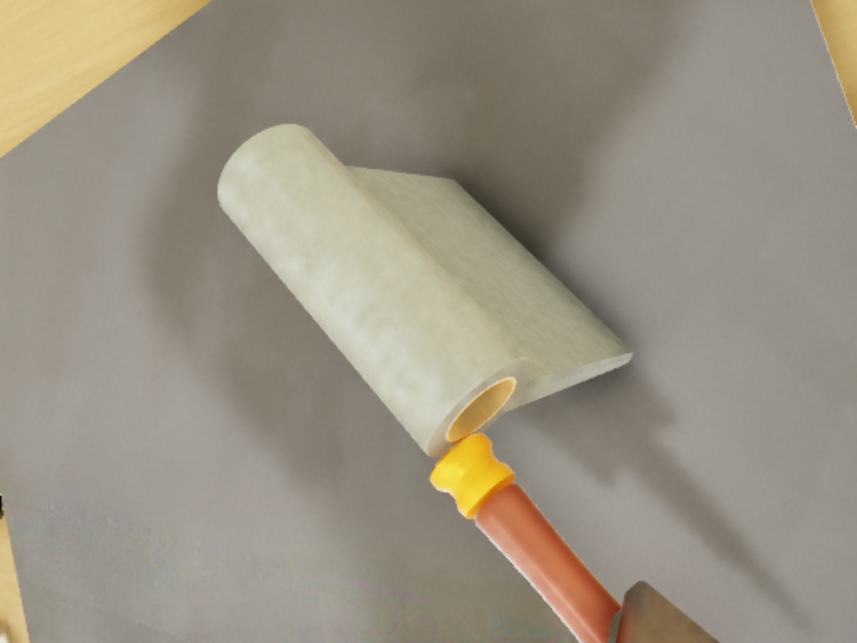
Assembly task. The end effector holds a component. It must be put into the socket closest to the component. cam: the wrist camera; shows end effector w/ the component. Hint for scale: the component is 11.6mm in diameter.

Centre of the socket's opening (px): (481, 409)
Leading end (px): (455, 454)
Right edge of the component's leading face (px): (481, 430)
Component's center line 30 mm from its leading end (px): (585, 605)
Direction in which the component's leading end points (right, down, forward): [-0.63, -0.68, 0.37]
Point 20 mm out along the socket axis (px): (568, 507)
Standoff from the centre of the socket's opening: 1 mm
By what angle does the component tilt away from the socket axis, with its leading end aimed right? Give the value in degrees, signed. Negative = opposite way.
0
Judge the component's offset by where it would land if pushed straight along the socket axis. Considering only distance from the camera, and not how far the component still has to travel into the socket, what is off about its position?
It is too far from the camera
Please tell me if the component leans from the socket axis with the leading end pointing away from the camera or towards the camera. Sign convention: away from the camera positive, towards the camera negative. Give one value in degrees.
-2
